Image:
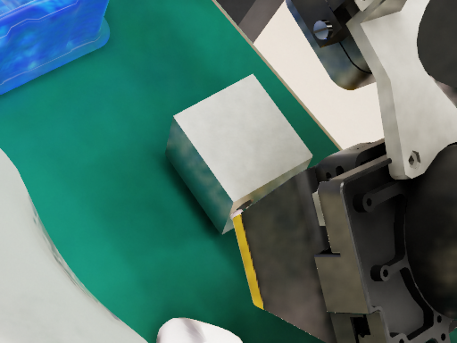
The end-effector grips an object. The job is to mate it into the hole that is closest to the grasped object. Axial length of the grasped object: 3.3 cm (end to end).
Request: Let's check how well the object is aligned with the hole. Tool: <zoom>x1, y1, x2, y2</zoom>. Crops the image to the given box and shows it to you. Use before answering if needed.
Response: <zoom>190, 170, 290, 270</zoom>
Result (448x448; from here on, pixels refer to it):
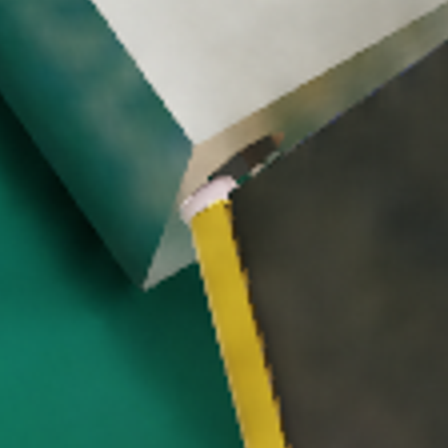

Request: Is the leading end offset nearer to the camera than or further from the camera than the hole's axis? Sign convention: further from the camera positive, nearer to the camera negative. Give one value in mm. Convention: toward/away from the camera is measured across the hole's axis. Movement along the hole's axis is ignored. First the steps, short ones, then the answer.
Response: Leading end at (203, 193), hole at (243, 162)
Gap along the axis ≈ 1.6 mm
Pushed straight in, it lands at (192, 178)
Its miss has a component of 15.8 px nearer to the camera
Scale that way ≈ 2.83 px/mm
Offset = 15.8 / 2.83 = 5.6 mm
Answer: -5.6

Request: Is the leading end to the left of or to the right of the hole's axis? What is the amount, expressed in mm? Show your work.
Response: Leading end at (203, 193), hole at (243, 162)
Gap along the axis ≈ 1.6 mm
Pushed straight in, it lands at (192, 178)
Its miss has a component of 51.0 px to the left
Scale that way ≈ 11.42 px/mm
Offset = 51.0 / 11.42 = 4.5 mm
Answer: left, 4.5 mm
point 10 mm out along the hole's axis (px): (307, 252)
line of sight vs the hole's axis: 76 degrees
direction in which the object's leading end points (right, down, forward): [-0.58, -0.75, 0.30]
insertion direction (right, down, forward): [-0.56, -0.78, 0.28]
